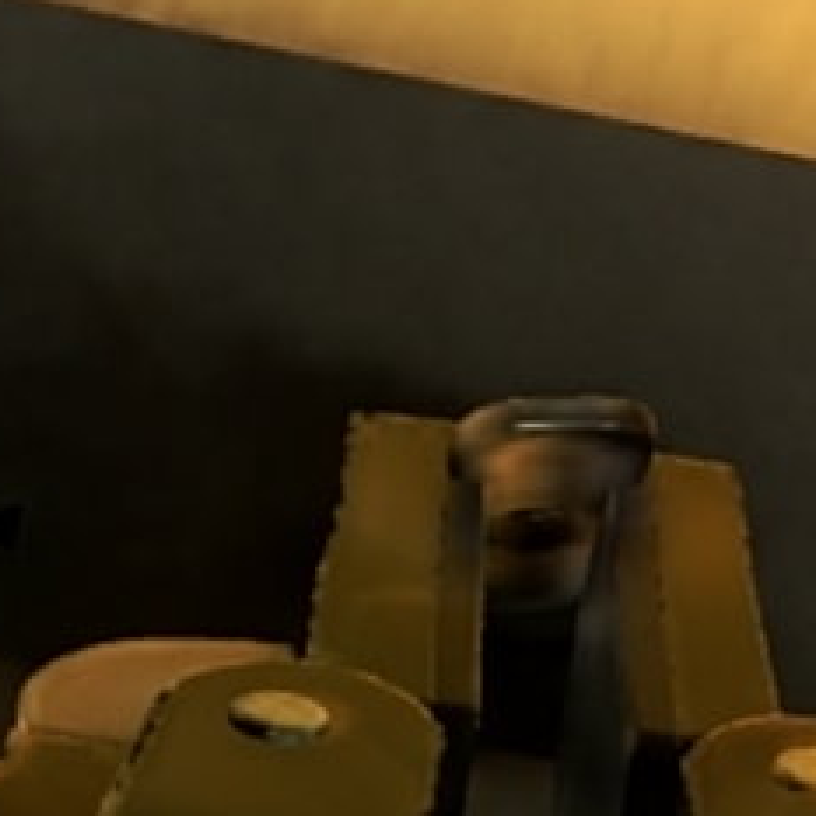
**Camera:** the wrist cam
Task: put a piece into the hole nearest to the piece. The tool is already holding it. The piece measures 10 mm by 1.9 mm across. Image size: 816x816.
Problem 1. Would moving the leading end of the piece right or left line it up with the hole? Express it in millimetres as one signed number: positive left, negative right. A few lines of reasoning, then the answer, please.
Leading end at (504, 599), hole at (547, 627)
Gap along the axis ≈ 2.1 mm
Pushed straight in, it lands at (499, 613)
Its miss has a component of 49.8 px left
Scale that way ≈ 18.12 px/mm
Offset = 49.8 / 18.12 = 2.7 mm
Answer: -2.7
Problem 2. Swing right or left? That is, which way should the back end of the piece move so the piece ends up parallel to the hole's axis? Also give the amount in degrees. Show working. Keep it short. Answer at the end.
Leading end at (504, 599)
20 mm back along its center line: (551, 458)
If it were straight, that would be at (554, 459)
The difference has a component of 3.4 px left
At about 20.14 px/mm, that's 3.4 / 20.14 = 0.2 mm
Its back end leans asin(0.2 / 20) = 1° that way, so its leading end points right
Answer: 1° right
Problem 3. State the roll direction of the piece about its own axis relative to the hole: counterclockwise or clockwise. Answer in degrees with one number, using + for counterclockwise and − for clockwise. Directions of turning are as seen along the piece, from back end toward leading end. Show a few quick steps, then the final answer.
Across its leading end, its midline runs from (426, 602) to (581, 596)
Matched to the hole, that would run from (427, 585) to (580, 614)
So it's rolled about 13° counterclockwise
Answer: 13
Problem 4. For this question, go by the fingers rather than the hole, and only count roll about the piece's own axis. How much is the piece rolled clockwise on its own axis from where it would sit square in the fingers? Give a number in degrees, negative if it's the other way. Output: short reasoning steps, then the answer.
Across its leading end, its midline runs from (426, 602) to (581, 596)
Square in the fingers, that would run from (427, 589) to (581, 610)
So it's rolled about 10° counterclockwise
Answer: -10
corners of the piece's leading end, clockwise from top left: (425, 586), (579, 580), (582, 613), (428, 619)
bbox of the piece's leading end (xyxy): [425, 580, 582, 619]
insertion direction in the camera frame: [-0.20, 0.45, 0.87]
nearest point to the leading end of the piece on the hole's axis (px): (552, 614)
